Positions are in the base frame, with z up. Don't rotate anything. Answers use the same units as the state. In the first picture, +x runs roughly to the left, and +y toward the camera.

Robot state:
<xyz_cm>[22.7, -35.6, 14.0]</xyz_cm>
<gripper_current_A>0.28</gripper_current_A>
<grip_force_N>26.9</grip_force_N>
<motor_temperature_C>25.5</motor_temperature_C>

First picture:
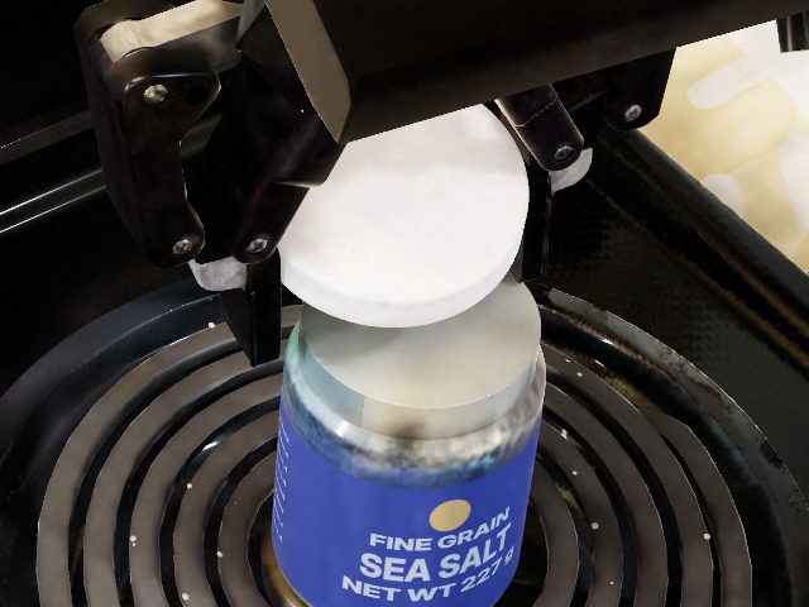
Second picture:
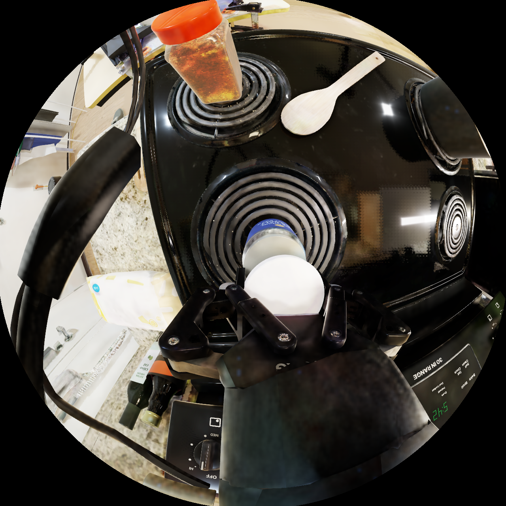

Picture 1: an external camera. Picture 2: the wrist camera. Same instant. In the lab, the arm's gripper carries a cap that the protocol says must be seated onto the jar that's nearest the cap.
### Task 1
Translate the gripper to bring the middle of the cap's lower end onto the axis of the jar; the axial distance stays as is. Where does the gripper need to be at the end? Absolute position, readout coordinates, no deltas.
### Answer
[21.7, -34.6, 14.0]
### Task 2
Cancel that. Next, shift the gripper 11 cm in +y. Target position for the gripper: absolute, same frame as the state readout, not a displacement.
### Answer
[22.7, -24.6, 14.0]
